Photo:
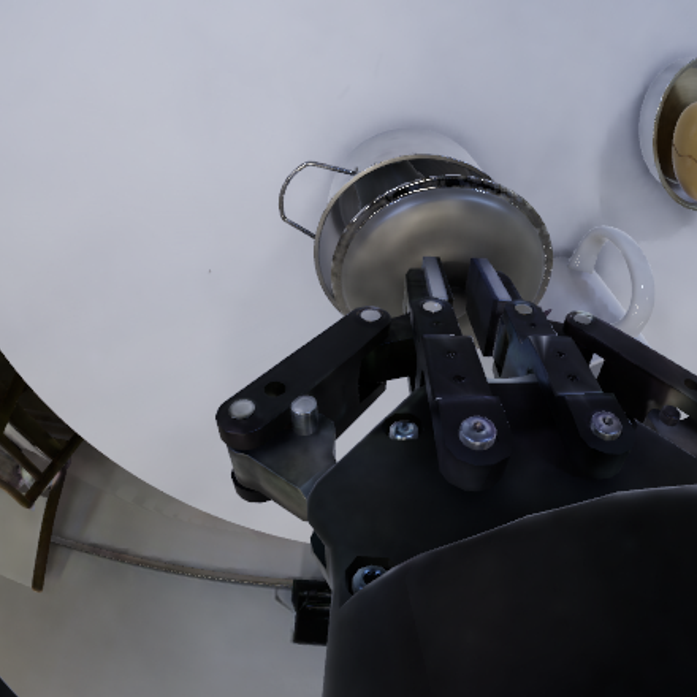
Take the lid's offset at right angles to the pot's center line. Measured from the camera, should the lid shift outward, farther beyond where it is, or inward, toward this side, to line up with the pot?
Inward

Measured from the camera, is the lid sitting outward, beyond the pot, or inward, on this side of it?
Outward

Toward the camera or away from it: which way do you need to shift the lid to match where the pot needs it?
Toward

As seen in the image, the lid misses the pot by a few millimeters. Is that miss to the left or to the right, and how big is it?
To the right, 8 mm

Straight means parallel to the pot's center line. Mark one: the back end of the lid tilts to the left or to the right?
left

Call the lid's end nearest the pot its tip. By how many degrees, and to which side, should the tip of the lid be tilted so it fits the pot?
2° to the left

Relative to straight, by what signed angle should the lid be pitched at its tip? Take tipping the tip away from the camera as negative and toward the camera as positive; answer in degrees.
-6°

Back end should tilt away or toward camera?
toward

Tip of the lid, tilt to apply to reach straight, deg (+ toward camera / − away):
-6°
